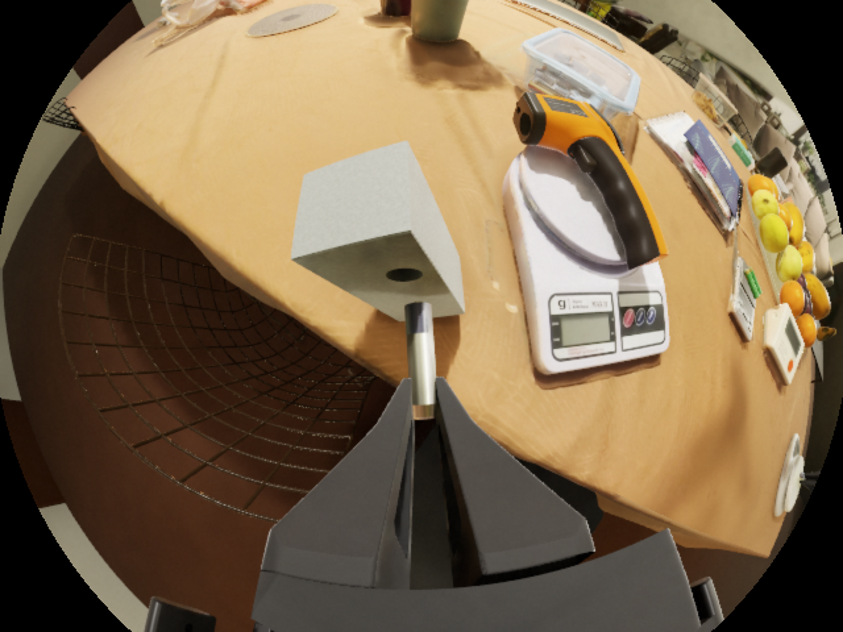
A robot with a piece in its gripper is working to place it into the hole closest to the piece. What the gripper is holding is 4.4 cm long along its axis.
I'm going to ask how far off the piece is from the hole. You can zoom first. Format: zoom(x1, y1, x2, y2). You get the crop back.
zoom(340, 210, 530, 400)
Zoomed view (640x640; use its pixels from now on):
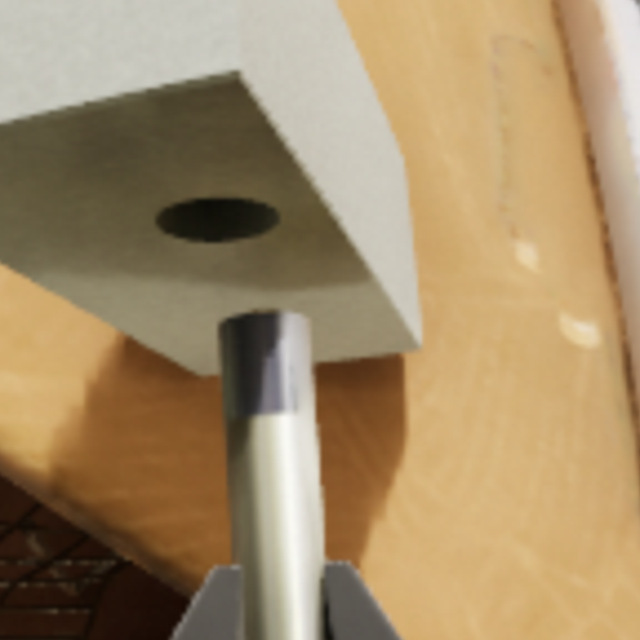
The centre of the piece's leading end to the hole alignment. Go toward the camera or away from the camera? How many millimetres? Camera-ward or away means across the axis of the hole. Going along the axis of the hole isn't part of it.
toward, 3.5 mm
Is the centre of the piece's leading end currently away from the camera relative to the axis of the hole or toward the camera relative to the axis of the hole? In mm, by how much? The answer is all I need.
away, 3.5 mm
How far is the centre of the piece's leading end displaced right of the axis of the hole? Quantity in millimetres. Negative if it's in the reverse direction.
4.6
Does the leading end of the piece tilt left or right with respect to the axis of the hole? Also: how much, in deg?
left, 1°
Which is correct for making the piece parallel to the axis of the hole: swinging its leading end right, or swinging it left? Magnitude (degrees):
right, 1°
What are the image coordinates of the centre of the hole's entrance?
(217, 220)
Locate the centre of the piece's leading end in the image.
(262, 311)
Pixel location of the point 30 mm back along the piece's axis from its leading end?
(279, 573)
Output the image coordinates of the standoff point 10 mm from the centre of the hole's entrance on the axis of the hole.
(220, 303)
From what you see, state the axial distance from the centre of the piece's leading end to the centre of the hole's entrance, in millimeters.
10.1 mm
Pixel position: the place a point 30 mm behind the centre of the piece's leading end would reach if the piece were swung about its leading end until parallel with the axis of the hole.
(276, 574)
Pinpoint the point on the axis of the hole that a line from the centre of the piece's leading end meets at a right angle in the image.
(220, 304)
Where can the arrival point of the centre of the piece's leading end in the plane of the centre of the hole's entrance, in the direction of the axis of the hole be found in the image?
(258, 229)
